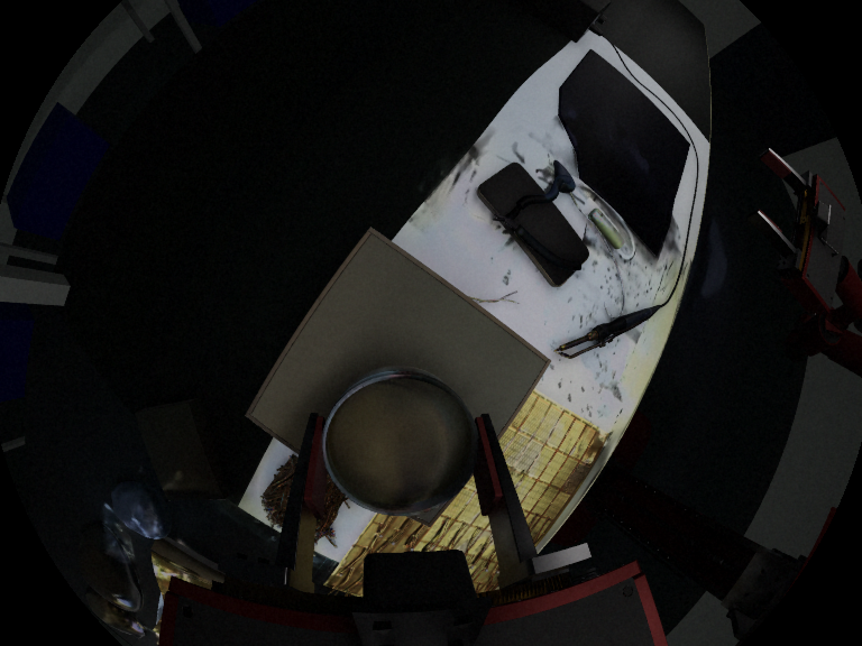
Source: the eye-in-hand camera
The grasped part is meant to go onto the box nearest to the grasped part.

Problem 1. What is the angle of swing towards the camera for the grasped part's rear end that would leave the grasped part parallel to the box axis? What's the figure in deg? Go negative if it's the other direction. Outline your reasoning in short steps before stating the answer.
Leading end at x=398, y=430
20 mm back along its center line: x=400, y=445
If it were straight, that would be at x=400, y=444
The difference has a component of 0.0 px further from the camera
At about 1.96 px/mm, that's 0.0 / 1.96 = 0.0 mm
Its rear end leans asin(0.0 / 20) = 0° that way
=> 0
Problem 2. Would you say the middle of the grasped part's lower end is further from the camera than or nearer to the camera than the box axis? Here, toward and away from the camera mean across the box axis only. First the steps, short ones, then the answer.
Leading end at x=398, y=430, box at x=399, y=393
Gap along the axis ≈ 13.5 mm
Pushed straight on, it lands at x=397, y=422
Its miss has a component of 28.6 px further from the camera
Scale that way ≈ 1.7 px/mm
Offset = 28.6 / 1.7 = 16.8 mm
=> further
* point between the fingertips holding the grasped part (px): x=399, y=432
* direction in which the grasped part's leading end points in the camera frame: [-0.13, 0.00, 0.99]
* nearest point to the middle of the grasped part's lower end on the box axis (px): x=401, y=399
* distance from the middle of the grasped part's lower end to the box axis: 17.3 mm
